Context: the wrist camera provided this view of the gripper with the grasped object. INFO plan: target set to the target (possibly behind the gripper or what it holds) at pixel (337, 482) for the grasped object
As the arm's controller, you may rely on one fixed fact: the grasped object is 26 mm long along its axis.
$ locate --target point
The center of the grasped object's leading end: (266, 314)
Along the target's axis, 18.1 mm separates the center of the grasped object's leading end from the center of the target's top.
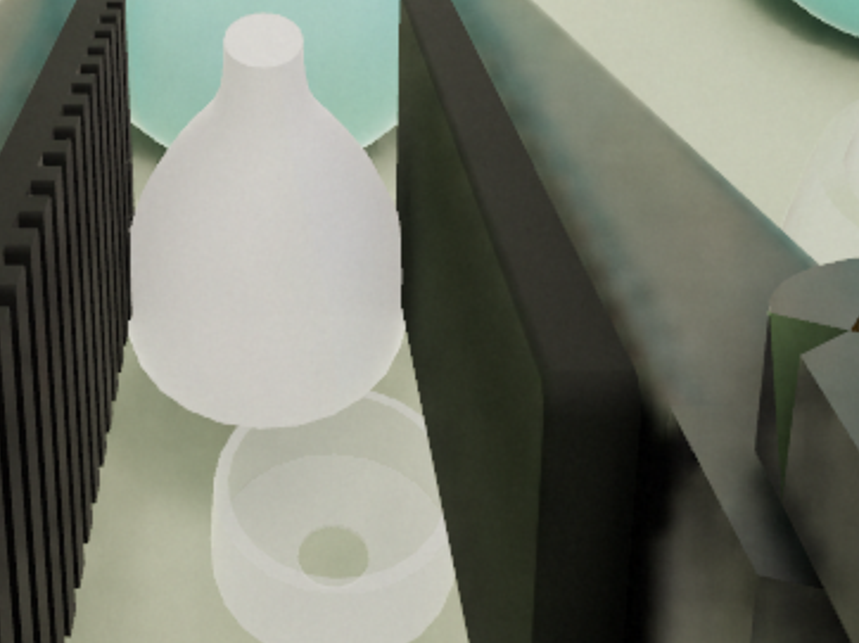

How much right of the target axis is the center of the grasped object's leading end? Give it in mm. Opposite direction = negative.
-5.5
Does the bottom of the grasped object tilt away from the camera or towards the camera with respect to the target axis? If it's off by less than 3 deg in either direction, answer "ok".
ok
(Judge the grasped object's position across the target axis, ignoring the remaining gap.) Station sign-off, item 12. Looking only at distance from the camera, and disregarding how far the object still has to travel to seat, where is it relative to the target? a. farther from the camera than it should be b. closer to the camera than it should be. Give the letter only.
a
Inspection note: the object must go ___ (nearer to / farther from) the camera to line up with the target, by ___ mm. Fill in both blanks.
Nearer to, 2.1 mm
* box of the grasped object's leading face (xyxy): [126, 208, 406, 430]
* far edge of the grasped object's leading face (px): (270, 208)
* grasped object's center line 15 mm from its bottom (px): (265, 168)
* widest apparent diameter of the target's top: 248 px
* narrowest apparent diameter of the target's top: 207 px
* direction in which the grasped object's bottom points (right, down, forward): [0.00, 0.62, 0.78]
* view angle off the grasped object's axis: 38 deg
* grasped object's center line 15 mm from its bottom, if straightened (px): (265, 166)
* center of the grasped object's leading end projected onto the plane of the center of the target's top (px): (267, 458)
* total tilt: 1 deg
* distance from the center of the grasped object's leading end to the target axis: 5.9 mm
